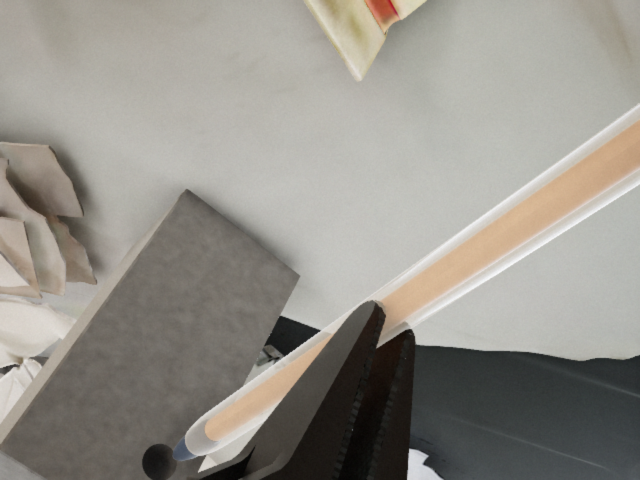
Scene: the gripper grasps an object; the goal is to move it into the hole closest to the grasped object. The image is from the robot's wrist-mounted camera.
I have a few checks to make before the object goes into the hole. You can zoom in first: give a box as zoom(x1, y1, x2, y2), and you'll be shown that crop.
zoom(110, 350, 240, 480)
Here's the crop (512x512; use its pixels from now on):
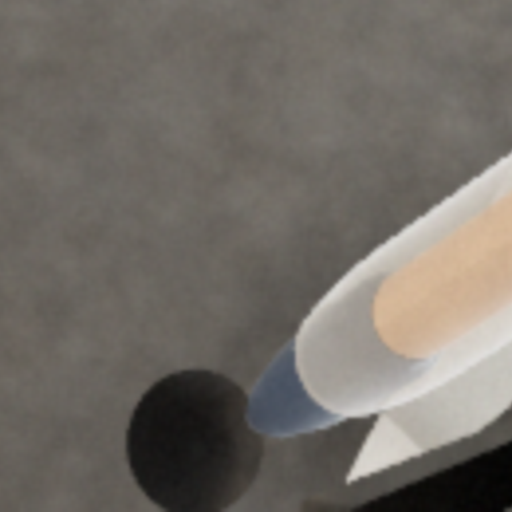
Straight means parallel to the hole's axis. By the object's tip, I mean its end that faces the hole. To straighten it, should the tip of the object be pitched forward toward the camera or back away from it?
The tip should be pitched back away from the camera.
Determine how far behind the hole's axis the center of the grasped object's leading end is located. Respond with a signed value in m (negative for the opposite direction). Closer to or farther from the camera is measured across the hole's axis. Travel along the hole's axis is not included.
-0.0003
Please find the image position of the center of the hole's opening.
(195, 442)
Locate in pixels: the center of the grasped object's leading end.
(258, 418)
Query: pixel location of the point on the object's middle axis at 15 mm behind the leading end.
(380, 336)
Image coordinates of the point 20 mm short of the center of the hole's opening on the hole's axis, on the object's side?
(332, 387)
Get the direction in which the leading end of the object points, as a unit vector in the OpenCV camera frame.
[-0.57, 0.49, 0.66]
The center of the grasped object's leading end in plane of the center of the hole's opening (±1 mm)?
no
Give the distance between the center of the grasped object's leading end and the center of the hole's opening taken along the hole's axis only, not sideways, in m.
0.0103
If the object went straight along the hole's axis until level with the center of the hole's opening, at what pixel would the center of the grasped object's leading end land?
(191, 445)
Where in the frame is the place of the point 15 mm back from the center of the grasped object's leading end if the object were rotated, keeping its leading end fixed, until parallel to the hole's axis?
(368, 374)
